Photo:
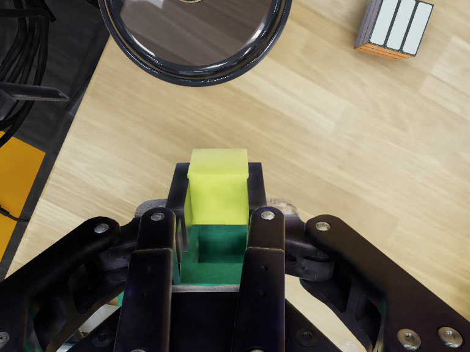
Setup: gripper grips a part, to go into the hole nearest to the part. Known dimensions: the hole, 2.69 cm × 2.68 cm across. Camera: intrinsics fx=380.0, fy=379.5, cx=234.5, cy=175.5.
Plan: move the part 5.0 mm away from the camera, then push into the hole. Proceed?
Not yet. Swing the part's tail end 3.1° away from the camera, pivoting on its leading end. Then make that move, and guide it straight in.
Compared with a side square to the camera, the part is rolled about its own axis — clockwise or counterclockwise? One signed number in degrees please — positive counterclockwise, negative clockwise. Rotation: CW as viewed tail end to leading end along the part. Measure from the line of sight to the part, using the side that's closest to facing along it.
-2.5
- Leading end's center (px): (219, 209)
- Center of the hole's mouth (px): (221, 246)
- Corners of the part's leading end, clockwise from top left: (195, 194), (246, 194), (247, 225), (190, 225)
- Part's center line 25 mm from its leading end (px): (219, 163)
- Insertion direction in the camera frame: [0.00, 0.90, 0.44]
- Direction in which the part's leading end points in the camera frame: [0.00, 0.87, 0.49]
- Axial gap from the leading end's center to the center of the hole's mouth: 26.0 mm
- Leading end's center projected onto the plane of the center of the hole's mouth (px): (220, 252)
